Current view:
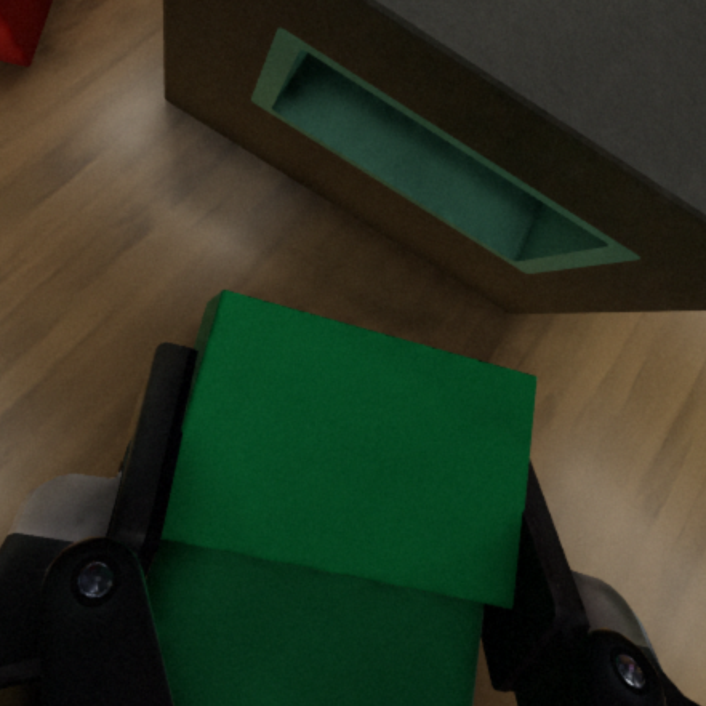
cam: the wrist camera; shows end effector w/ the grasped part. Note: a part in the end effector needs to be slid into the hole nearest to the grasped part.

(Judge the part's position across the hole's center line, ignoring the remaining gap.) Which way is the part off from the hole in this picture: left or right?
right
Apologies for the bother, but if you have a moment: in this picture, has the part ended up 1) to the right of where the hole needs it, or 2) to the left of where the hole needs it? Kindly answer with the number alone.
1
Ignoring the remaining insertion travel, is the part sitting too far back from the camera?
Yes.
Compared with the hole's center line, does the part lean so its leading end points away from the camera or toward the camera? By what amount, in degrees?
toward, 1°
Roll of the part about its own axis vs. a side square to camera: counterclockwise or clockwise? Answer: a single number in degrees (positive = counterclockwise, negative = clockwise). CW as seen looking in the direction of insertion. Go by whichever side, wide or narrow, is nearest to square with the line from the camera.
-18
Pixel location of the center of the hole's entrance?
(422, 170)
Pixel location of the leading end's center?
(361, 336)
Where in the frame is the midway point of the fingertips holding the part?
(332, 406)
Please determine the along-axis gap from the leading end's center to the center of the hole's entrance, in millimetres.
31.0 mm
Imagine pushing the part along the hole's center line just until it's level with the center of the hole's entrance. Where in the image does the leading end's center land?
(424, 210)
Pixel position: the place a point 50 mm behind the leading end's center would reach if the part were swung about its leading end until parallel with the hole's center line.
(232, 596)
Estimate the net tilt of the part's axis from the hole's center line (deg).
15°
